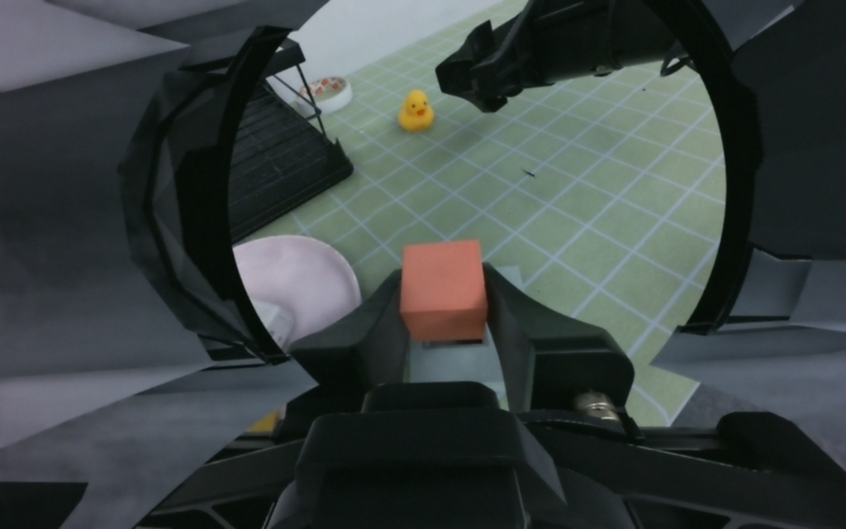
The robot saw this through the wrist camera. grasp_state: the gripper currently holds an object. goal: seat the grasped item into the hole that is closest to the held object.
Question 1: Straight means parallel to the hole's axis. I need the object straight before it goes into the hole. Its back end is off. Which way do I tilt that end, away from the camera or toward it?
Toward the camera.
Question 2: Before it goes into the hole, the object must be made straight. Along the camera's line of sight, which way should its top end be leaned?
Toward the camera
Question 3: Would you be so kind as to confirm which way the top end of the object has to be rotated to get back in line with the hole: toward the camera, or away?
Toward
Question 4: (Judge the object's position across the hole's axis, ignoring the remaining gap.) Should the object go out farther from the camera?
Yes
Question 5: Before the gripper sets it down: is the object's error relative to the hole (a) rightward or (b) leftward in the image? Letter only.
b
